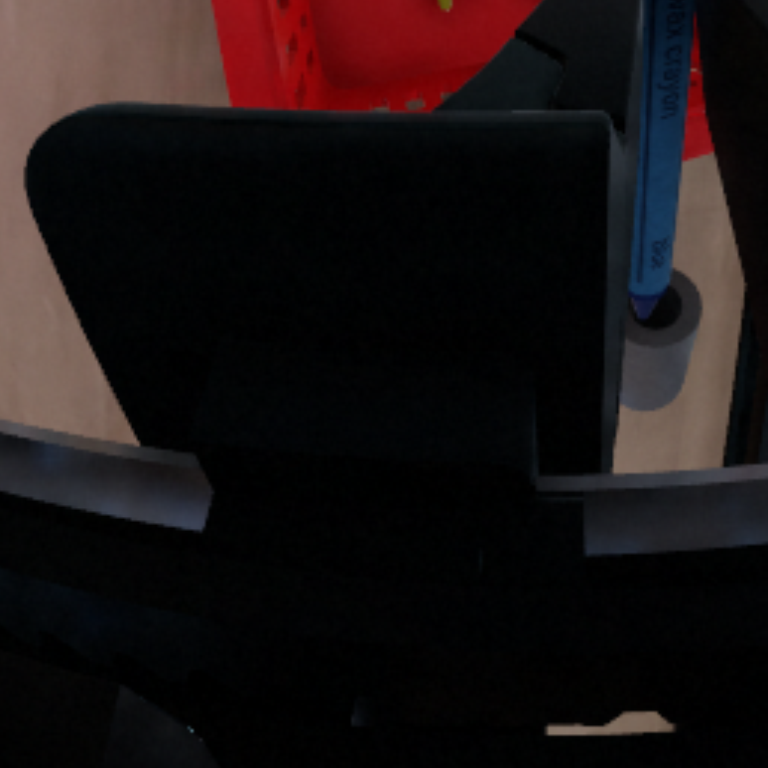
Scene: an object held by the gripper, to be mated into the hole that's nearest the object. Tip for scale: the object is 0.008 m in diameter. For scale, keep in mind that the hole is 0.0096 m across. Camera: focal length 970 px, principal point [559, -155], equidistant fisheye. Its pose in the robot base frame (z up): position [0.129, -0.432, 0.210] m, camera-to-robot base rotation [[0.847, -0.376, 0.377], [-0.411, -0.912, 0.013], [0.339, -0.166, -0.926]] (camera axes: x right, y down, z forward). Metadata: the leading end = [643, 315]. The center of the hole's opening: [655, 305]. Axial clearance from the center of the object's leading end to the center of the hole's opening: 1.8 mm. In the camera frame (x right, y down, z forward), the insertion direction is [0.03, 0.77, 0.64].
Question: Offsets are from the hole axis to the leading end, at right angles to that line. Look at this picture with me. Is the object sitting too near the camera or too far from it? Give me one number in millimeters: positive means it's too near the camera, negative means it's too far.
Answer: +3 mm
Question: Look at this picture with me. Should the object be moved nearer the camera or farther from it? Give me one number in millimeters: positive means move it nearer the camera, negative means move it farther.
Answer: -3 mm
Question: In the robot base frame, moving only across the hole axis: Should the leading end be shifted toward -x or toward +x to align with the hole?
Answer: +x
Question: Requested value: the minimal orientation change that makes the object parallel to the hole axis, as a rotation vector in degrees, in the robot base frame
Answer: [6, -2, 2]
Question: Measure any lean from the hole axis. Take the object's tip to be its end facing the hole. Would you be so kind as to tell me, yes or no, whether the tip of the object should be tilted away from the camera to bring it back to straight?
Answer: Yes
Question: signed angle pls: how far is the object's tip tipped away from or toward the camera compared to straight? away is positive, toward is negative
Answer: -6.1°
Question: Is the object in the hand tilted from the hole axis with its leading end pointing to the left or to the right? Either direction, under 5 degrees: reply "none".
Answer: none
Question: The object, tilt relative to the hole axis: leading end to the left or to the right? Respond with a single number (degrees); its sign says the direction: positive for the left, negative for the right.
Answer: -1.4
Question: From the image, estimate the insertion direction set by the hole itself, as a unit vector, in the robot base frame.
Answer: [-0.03, -0.70, -0.71]
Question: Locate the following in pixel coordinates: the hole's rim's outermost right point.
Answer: [682, 308]
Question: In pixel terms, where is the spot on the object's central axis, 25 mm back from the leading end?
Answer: [648, 239]
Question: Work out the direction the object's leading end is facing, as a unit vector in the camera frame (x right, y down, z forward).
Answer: [0.03, 0.83, 0.55]
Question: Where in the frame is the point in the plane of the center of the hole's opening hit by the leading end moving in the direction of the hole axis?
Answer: [642, 319]
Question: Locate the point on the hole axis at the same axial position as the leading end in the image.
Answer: [656, 301]
